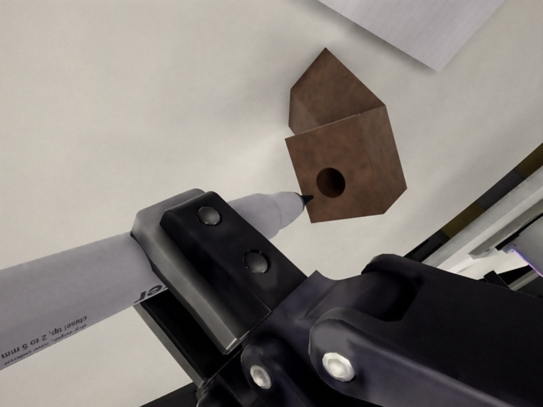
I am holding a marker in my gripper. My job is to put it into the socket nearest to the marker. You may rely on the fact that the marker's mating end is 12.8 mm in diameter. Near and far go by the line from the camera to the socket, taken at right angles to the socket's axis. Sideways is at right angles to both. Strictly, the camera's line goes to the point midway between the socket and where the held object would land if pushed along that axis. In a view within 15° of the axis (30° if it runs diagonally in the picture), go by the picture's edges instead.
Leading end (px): (309, 198)
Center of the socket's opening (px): (330, 182)
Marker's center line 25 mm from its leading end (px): (266, 214)
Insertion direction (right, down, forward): [0.56, -0.32, 0.76]
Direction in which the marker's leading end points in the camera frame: [0.66, -0.24, 0.72]
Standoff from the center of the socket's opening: 20 mm
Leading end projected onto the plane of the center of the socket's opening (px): (331, 183)

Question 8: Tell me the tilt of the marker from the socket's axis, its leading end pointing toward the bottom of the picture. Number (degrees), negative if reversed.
+7

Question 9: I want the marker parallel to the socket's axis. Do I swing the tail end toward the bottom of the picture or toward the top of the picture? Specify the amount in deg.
7° down

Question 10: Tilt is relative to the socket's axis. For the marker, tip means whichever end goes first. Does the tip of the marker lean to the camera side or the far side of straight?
It leans to the camera side, by 3°.

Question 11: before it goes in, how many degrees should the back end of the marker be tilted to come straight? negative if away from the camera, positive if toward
+3°
